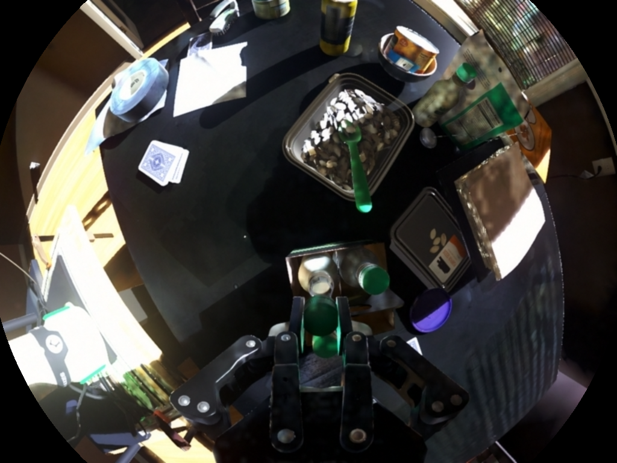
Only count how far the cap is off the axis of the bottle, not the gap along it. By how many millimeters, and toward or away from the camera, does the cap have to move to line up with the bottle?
3.4 mm toward the camera.
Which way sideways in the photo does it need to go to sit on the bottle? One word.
right
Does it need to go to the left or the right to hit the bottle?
right
